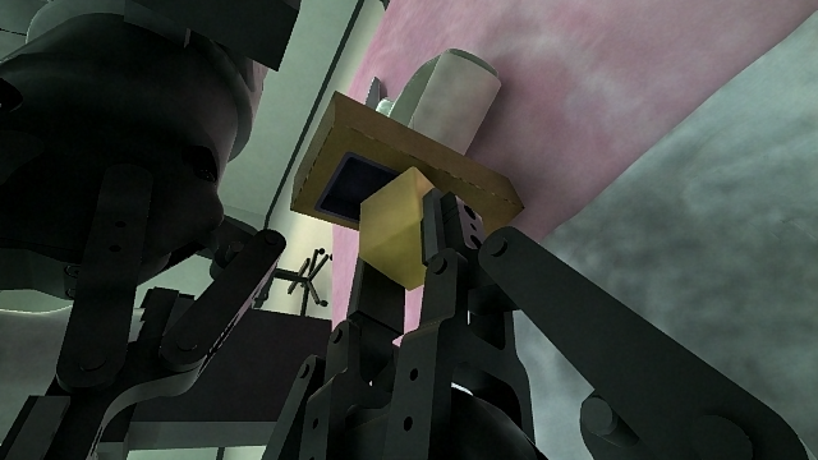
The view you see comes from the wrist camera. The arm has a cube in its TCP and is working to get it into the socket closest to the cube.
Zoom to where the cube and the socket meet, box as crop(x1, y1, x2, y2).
crop(320, 50, 610, 340)
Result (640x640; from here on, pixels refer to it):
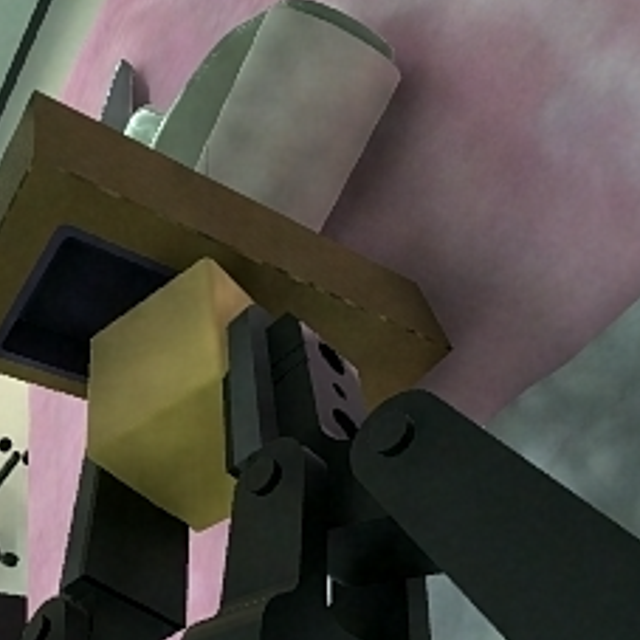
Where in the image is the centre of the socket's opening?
(105, 322)
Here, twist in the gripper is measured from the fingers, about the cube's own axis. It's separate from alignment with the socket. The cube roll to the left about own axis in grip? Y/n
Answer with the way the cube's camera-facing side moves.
no
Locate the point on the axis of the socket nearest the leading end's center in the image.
(107, 342)
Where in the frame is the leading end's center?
(197, 343)
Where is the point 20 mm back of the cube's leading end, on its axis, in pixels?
(202, 410)
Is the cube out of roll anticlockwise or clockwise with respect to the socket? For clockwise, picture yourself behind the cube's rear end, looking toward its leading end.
clockwise
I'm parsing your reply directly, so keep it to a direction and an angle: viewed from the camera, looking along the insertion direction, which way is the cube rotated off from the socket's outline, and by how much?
clockwise 18°
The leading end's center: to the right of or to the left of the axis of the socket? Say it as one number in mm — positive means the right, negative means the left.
18
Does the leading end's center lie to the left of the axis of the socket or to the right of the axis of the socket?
right
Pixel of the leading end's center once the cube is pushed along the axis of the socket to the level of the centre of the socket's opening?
(193, 323)
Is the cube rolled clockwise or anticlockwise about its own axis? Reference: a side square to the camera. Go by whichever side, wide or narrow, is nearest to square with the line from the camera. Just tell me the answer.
anticlockwise
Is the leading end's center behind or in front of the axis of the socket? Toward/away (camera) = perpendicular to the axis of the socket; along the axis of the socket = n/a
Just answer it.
behind
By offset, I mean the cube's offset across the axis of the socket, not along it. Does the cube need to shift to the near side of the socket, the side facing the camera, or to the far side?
near
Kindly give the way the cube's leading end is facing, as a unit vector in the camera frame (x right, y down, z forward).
[-0.05, -0.69, 0.72]
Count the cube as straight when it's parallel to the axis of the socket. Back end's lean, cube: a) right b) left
b
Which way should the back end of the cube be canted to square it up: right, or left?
It should be canted right.
